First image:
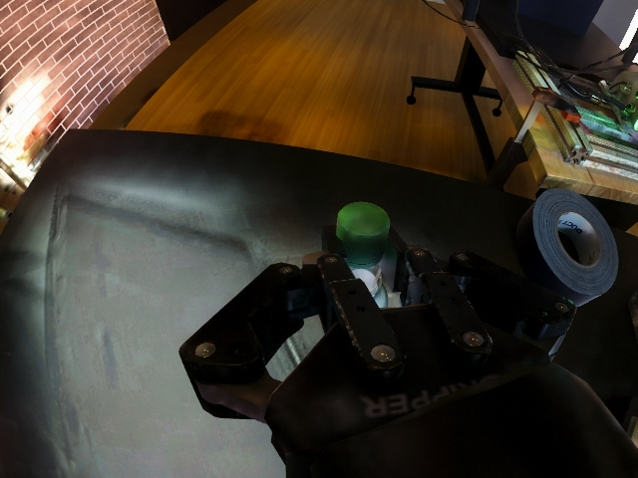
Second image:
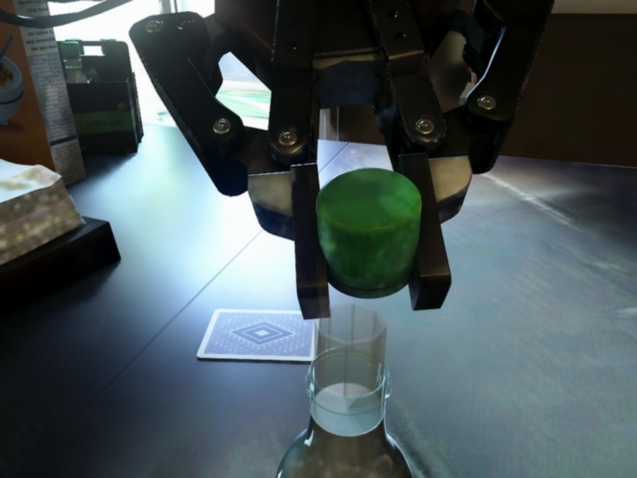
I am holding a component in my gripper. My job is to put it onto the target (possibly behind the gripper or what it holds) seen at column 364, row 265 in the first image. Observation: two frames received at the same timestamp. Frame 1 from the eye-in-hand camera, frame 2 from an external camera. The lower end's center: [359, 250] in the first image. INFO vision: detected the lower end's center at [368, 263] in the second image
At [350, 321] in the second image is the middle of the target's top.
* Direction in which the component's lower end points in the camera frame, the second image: [0.07, 0.73, 0.68]

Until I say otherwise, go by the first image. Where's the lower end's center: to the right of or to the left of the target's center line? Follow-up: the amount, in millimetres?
4.3 mm left

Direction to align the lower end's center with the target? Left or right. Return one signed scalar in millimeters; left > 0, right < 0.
-4.3

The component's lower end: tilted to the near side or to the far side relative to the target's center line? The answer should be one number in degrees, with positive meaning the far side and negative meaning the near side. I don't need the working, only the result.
-16.6

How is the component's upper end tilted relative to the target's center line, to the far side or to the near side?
Far side
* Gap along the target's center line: 19.3 mm
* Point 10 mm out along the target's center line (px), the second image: [351, 291]
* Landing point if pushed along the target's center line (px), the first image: [357, 265]
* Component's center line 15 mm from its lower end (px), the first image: [362, 229]
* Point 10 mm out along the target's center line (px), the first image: [366, 258]
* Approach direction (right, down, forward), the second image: [0.00, 0.90, 0.45]
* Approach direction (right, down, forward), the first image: [0.05, 0.47, 0.88]
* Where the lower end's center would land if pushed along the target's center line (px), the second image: [365, 323]
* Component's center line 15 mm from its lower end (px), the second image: [368, 221]
